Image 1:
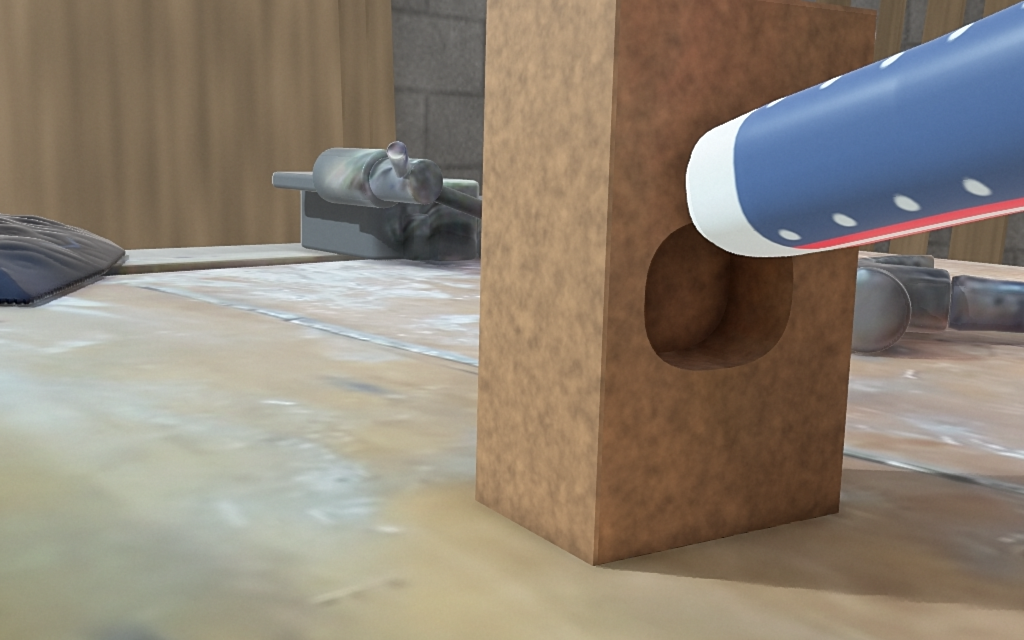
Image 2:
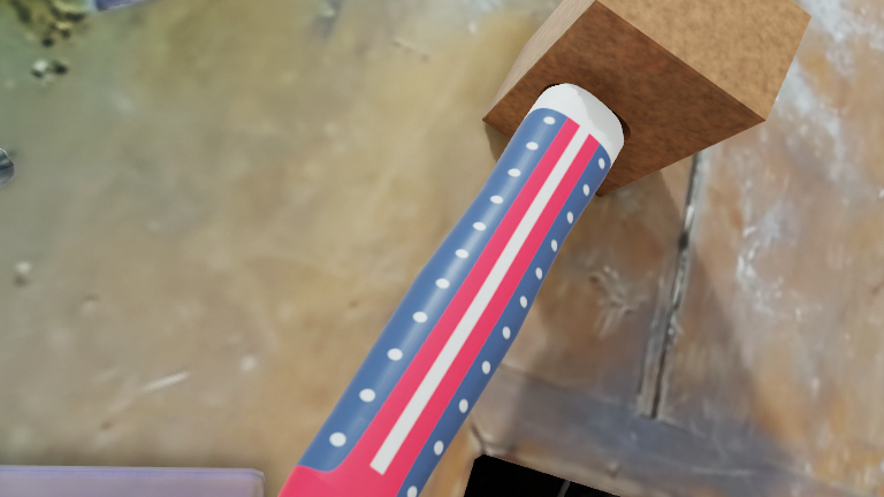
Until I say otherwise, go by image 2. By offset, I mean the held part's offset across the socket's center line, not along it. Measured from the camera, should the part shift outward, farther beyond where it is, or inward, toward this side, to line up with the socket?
Outward
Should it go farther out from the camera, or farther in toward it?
Farther out from the camera, 19 mm.
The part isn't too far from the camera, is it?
No, it isn't.
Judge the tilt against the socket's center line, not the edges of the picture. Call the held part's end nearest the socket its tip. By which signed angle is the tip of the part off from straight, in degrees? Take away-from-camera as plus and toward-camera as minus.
+15°
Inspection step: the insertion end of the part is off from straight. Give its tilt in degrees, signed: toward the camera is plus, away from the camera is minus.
-15°
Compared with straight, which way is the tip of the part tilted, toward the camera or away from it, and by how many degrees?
Away from the camera, 15°
